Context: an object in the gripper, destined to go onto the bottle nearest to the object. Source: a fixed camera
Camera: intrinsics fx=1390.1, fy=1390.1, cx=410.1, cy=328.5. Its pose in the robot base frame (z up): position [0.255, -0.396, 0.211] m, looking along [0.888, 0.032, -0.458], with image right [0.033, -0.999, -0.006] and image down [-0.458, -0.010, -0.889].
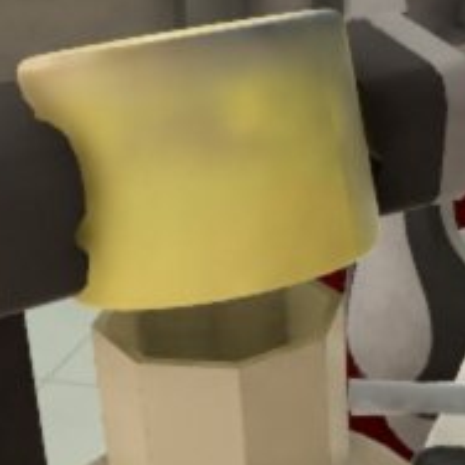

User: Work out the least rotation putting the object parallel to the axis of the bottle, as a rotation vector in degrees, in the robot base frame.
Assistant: [9, -12, 0]
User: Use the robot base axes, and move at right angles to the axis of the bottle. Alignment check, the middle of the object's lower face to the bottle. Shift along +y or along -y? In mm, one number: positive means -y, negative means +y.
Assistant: -2.1
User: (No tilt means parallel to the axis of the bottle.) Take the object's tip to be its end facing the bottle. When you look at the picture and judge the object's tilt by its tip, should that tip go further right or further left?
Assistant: The tip should go further left.
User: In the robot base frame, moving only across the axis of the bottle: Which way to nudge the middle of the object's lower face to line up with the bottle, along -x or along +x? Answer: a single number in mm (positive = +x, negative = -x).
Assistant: 5.2
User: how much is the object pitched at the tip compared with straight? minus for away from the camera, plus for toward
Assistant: +13.7°
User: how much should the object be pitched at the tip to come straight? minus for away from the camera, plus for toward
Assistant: -13.7°
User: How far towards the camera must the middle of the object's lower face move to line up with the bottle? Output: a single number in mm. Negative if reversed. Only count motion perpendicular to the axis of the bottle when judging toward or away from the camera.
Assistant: -5.5
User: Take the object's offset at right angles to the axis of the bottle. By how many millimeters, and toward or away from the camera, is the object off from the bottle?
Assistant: 5.5 mm toward the camera.
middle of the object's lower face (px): (227,269)
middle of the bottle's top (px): (220,310)
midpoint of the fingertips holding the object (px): (243,204)
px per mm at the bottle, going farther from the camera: 3.9
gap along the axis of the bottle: 7.5 mm
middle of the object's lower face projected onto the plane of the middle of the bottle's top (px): (231,331)
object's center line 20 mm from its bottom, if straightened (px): (213,87)
